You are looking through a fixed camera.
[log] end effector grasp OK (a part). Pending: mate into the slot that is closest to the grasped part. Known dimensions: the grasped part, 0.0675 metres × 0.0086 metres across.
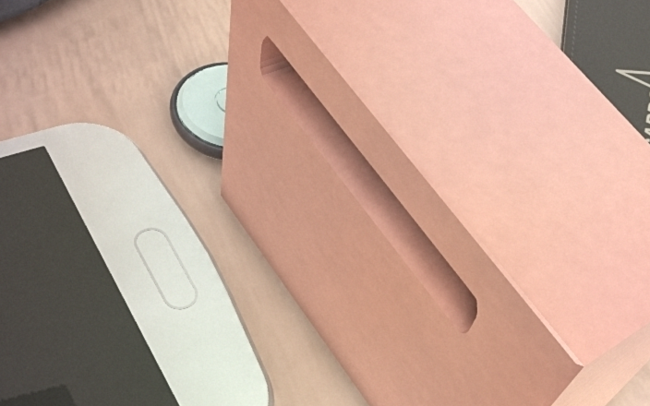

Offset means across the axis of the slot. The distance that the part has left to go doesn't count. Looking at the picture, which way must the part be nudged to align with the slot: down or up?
Up
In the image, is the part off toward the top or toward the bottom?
Bottom
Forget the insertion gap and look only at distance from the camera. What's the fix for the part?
Move it toward the camera.
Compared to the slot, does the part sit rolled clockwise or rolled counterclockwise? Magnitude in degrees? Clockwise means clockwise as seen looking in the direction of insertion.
clockwise, 4°
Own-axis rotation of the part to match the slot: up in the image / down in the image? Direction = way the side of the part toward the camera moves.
up
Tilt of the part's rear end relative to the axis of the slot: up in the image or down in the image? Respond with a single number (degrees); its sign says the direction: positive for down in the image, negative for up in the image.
-3
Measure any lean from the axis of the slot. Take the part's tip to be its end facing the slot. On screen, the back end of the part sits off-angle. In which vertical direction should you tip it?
Down
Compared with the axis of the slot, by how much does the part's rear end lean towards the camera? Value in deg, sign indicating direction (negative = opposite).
-1
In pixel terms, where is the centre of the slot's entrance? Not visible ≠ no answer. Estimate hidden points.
[359, 178]
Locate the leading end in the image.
[213, 261]
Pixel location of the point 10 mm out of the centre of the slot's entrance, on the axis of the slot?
[314, 197]
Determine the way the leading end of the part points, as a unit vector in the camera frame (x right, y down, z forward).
[0.79, -0.35, 0.51]
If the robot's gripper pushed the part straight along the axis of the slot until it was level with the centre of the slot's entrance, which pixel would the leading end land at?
[361, 196]
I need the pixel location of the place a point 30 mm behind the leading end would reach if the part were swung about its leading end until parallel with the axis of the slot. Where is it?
[37, 339]
